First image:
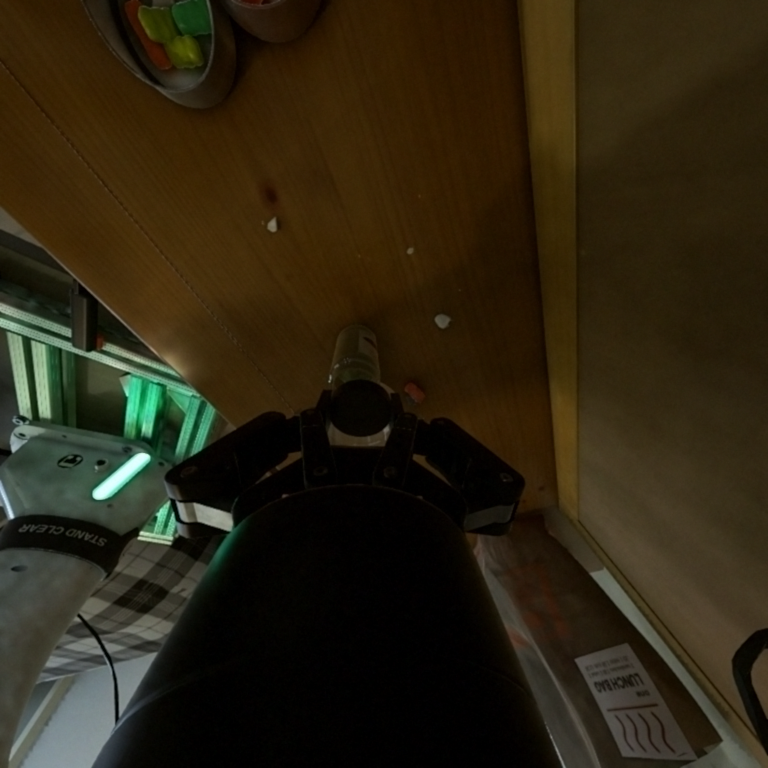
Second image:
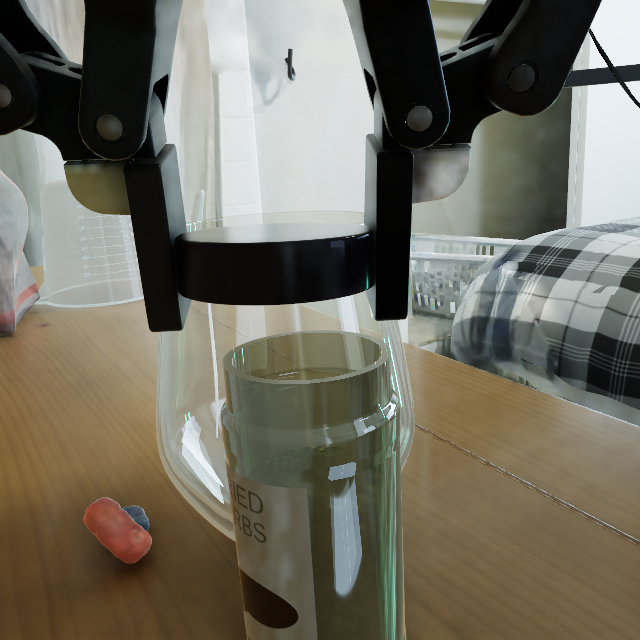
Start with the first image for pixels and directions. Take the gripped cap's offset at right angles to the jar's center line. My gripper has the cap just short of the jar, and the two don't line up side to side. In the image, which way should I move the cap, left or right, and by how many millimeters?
Left, 5 mm
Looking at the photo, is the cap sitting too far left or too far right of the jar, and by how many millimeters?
Too far right, 5 mm
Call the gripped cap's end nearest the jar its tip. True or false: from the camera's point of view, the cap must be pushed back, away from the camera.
False
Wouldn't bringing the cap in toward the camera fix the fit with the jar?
Yes
